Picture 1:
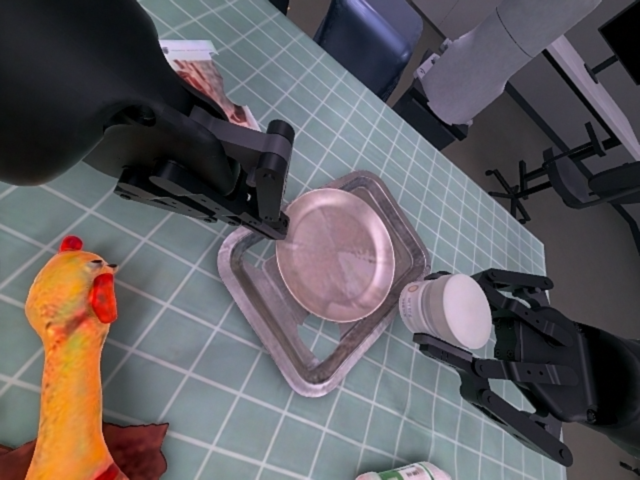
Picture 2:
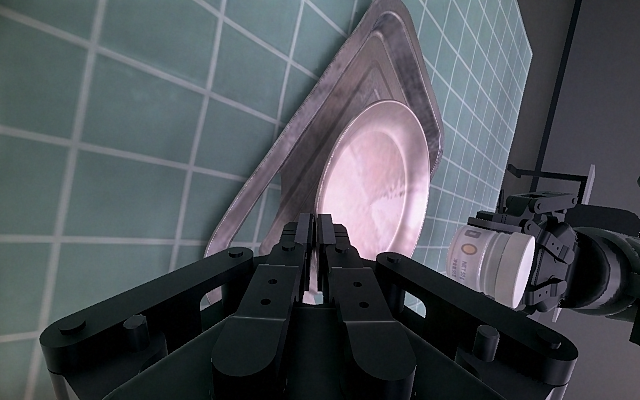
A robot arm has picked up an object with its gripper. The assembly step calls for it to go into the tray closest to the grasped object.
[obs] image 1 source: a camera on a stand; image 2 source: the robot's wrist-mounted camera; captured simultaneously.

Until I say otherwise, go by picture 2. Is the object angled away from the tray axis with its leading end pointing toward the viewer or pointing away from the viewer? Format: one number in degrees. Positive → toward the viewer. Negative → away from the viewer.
1
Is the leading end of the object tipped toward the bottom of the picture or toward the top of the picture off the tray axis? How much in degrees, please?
Down, 1°
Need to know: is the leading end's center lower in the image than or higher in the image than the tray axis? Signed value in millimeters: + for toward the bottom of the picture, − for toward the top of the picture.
10.7
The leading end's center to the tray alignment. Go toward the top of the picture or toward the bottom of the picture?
Up
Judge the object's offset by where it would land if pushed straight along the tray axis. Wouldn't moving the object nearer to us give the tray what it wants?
No
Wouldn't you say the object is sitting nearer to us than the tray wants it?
Yes
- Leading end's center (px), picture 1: (337,252)
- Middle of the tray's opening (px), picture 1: (348,258)
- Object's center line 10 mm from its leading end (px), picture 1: (342,250)
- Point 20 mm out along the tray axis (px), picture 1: (357,255)
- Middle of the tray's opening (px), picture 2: (366,189)
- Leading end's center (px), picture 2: (369,204)
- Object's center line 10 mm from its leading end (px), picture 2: (382,207)
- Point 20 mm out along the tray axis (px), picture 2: (388,193)
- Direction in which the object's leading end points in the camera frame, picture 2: [-0.74, -0.18, 0.65]
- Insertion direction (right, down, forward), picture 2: [-0.73, -0.19, 0.66]
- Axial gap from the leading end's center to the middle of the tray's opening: 21.1 mm
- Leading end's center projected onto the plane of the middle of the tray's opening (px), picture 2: (345,199)
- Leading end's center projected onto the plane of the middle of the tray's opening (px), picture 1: (328,256)
